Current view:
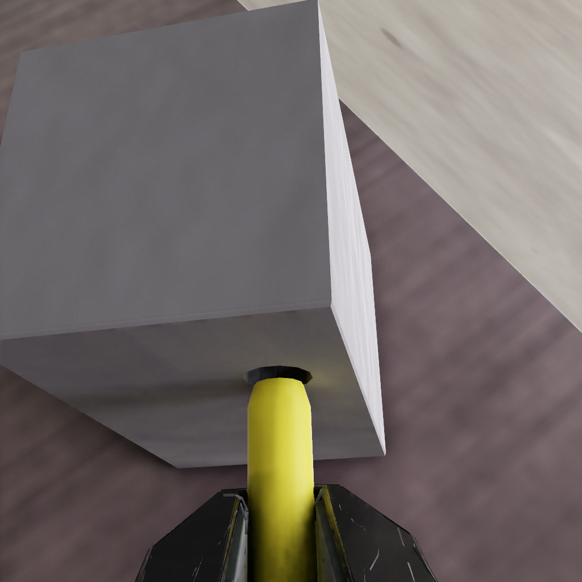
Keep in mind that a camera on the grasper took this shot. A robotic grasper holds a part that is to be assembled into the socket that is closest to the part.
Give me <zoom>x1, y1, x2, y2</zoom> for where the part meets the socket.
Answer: <zoom>110, 252, 440, 582</zoom>
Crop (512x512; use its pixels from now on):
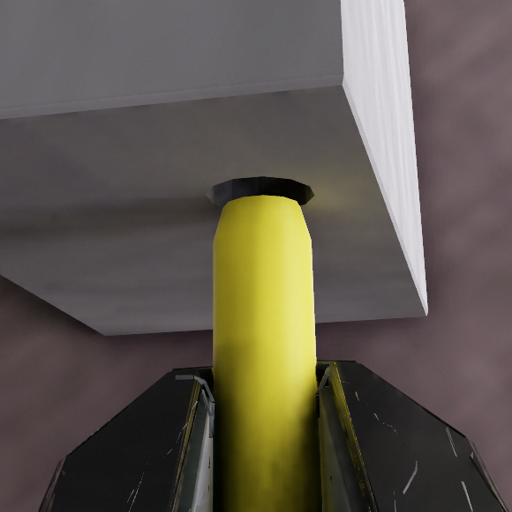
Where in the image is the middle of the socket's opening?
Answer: (260, 195)
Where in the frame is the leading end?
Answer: (261, 207)
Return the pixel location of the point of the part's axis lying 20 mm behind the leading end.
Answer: (266, 452)
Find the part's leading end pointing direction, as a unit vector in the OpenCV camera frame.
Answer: [-0.03, -0.90, 0.43]
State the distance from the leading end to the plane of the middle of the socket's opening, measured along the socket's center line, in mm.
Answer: 0.5 mm
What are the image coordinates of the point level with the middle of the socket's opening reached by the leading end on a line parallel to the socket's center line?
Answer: (261, 201)
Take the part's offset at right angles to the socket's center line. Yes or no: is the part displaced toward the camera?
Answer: No
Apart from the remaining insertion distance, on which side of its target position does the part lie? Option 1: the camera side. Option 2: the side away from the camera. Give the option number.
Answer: 2
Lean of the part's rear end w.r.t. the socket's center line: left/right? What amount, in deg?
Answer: Right, 1 degree
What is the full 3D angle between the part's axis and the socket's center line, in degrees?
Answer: 1 degree
